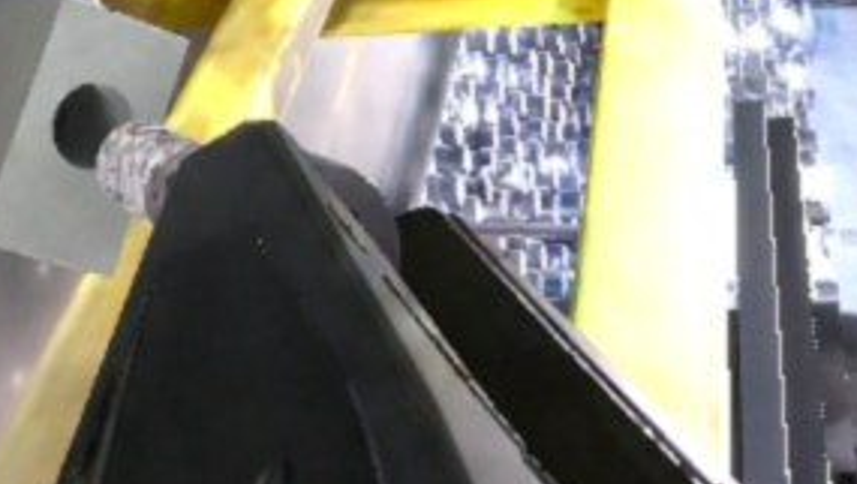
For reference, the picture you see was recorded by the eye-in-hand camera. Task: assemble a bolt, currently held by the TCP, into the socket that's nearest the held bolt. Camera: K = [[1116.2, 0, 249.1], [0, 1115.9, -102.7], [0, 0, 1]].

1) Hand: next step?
Tilt the bolt's tail end 4.2° toward the top of the picture and 2.0° away from the viewer, pivoting on its leading end. Shift the bolt 3 mm toward the top of the picture and 2 mm toward the viewer. Then slide it straight in.
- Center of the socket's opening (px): [93, 126]
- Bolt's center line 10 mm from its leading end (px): [164, 178]
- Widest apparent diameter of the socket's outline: 89 px
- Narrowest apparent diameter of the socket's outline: 80 px
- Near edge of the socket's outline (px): [53, 114]
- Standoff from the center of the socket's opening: 12 mm
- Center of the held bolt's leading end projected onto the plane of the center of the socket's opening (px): [98, 150]
